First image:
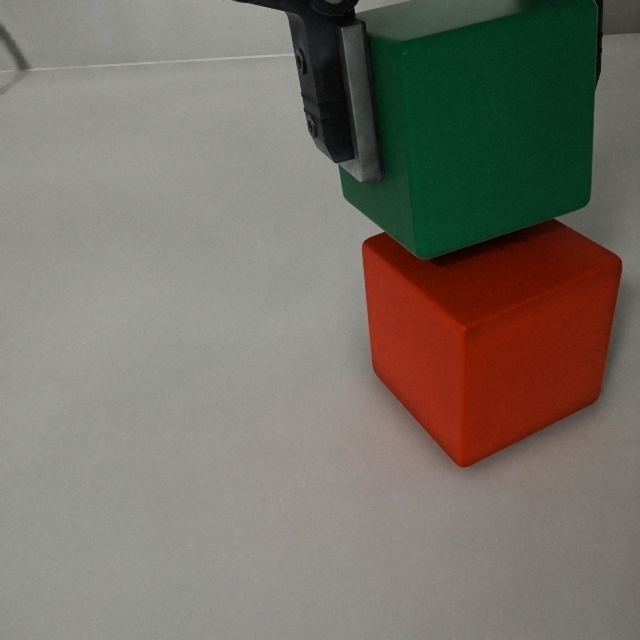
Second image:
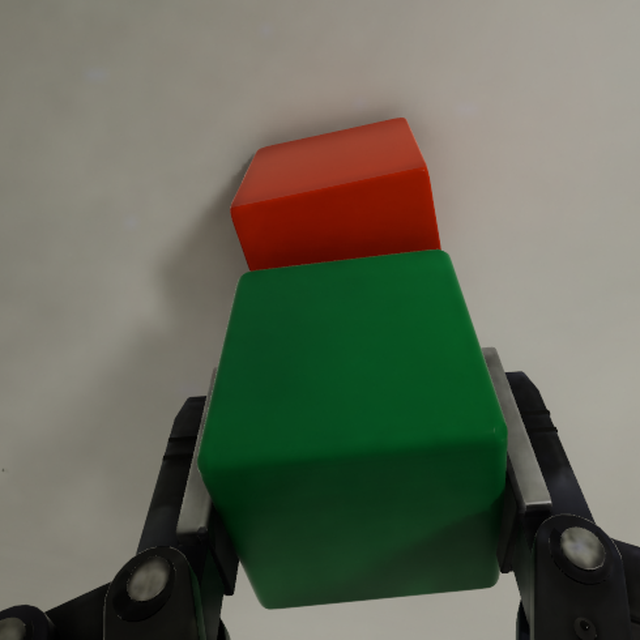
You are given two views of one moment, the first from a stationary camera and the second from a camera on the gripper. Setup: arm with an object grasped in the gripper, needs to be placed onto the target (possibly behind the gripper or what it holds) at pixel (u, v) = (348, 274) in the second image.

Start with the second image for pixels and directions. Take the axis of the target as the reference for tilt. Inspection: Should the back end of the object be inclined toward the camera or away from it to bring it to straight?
The back end should be inclined 6.5° toward the camera.
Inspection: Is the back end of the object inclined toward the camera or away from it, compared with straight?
The back end is inclined 6.5° away from the camera.
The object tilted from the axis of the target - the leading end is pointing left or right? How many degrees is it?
Left, 0.7°
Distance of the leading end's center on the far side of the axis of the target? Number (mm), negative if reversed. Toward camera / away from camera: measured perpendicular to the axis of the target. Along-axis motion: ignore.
14.4
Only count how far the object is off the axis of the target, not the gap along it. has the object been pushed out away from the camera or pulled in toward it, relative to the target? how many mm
pushed out away from the camera, 14.4 mm
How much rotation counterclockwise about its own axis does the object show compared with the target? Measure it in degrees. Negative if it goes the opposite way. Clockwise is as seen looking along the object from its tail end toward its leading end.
-5.2
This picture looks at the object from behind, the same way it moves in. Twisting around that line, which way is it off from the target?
Clockwise.
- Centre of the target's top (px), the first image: [485, 248]
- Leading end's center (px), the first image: [458, 204]
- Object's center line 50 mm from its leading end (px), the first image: [446, 9]
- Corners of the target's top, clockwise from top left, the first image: [359, 239], [502, 186], [626, 258], [462, 329]
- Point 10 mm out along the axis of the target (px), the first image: [486, 215]
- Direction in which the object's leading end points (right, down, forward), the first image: [0.16, 0.84, 0.52]
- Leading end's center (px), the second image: [354, 335]
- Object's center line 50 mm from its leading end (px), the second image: [365, 536]
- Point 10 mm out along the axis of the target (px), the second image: [348, 296]
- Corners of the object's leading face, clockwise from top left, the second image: [237, 268], [447, 244], [451, 391], [279, 410]
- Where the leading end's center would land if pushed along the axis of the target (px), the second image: [354, 320]
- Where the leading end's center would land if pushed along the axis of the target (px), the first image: [458, 224]
